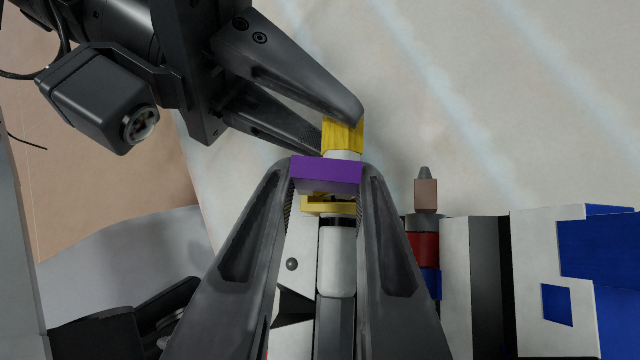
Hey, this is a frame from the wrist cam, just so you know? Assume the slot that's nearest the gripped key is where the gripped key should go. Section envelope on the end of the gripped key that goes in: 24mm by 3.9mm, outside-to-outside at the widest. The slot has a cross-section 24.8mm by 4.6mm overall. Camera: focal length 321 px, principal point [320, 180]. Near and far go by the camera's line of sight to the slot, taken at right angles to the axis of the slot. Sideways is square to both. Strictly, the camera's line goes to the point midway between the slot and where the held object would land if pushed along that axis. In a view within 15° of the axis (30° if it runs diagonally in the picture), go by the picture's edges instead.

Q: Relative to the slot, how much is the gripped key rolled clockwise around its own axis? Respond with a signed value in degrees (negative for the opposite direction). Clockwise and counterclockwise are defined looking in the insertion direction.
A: 2
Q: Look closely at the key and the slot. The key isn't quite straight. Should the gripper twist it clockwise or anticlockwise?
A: anticlockwise
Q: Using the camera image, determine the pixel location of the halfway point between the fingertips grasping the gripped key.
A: [325, 171]
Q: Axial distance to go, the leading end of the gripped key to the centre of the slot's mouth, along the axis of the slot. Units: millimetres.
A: 6 mm
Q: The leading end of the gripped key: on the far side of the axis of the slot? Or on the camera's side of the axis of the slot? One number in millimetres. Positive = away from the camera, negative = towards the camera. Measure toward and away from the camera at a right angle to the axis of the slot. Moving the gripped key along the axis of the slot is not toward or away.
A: 2
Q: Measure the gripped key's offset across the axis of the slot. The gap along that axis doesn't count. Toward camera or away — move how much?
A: 2 mm toward the camera.
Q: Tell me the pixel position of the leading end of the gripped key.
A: [324, 194]
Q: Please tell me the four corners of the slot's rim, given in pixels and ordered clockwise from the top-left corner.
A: [308, 190], [358, 190], [357, 204], [307, 203]
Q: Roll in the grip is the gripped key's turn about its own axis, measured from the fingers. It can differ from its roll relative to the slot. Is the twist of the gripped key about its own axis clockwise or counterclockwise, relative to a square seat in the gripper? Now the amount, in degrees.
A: 1° clockwise
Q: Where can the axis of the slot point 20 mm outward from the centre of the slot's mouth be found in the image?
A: [319, 189]
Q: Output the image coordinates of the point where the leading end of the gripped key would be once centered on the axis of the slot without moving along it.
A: [328, 195]
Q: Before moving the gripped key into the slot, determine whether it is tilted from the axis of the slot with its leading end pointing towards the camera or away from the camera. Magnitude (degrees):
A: 14° away
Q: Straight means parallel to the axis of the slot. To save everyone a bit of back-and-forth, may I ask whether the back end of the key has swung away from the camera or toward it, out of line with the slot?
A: Toward
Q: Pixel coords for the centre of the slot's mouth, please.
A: [332, 196]
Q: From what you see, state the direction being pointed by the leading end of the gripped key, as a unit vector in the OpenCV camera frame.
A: [0.00, 0.24, 0.97]
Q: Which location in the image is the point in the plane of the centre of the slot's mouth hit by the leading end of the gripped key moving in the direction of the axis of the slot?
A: [328, 196]
